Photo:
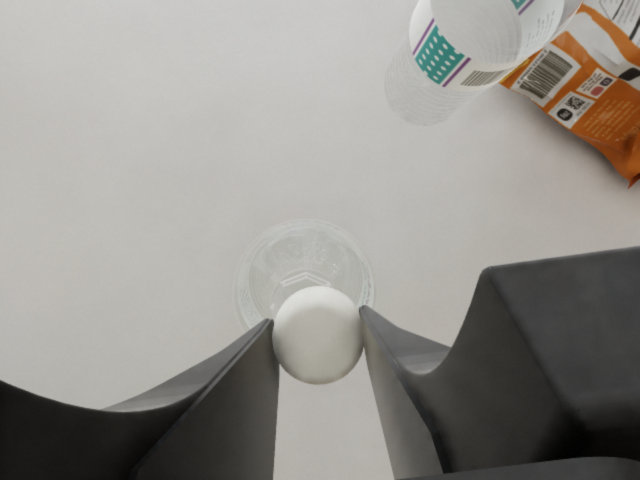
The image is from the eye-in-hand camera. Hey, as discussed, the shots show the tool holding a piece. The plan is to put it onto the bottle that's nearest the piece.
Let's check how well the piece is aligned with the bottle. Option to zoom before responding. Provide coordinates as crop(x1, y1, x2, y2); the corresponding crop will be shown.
crop(260, 250, 430, 420)
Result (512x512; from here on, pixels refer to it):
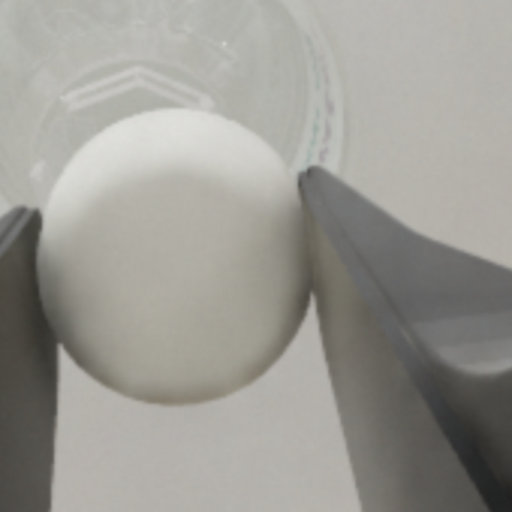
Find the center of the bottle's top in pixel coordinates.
(137, 179)
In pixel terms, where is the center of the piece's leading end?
(176, 239)
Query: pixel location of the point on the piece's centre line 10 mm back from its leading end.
(174, 270)
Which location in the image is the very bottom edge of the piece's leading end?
(177, 368)
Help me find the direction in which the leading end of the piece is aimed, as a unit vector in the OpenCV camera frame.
[0.02, -0.10, 0.99]
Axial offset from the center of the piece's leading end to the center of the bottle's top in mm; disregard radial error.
Unclear when looking along the axis: roughly 0 to 16 mm. A side view would help.
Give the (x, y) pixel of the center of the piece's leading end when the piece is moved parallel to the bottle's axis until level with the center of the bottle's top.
(175, 232)
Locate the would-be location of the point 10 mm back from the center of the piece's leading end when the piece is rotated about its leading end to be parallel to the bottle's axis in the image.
(179, 262)
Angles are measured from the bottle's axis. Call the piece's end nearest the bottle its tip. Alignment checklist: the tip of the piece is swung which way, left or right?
right
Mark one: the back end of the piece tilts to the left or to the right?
left
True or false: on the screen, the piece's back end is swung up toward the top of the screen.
False
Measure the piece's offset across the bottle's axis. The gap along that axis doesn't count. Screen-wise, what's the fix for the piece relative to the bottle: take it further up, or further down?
Take it further up on the screen.
